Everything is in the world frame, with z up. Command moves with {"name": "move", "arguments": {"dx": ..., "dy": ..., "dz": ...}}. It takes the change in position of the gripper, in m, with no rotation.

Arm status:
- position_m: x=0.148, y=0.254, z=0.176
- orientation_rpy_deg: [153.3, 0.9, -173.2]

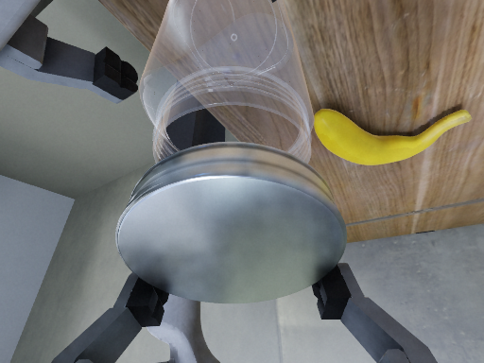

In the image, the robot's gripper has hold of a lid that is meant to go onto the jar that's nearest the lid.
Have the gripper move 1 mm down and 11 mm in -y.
{"name": "move", "arguments": {"dx": 0.000, "dy": -0.011, "dz": -0.001}}
